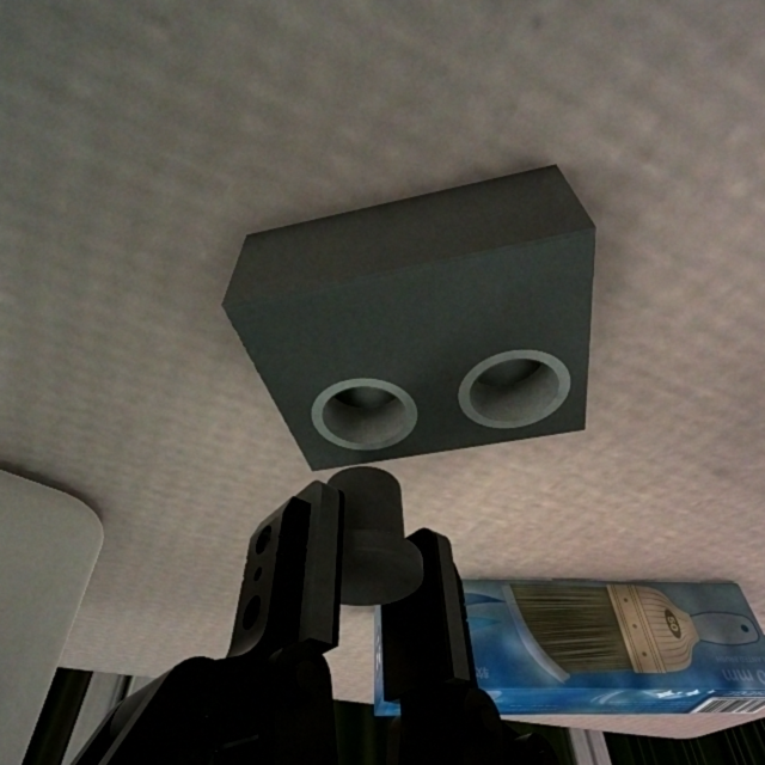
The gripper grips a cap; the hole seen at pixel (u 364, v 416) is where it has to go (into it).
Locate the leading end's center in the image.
[363, 486]
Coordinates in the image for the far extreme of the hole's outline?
[364, 443]
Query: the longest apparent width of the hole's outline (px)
85
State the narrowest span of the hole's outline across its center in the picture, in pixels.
57
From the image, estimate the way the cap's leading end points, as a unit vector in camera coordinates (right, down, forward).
[-0.01, -0.69, 0.72]
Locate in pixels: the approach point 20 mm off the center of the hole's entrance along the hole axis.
[363, 475]
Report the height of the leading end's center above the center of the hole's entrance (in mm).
12.4
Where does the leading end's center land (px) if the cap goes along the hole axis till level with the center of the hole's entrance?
[363, 451]
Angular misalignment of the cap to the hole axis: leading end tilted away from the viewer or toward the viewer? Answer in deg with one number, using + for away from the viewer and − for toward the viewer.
0
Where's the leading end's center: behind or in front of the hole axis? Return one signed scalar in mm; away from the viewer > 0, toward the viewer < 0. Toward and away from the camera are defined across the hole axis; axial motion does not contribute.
15.5
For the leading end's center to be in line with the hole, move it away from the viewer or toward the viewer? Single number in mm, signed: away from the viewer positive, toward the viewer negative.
-15.5
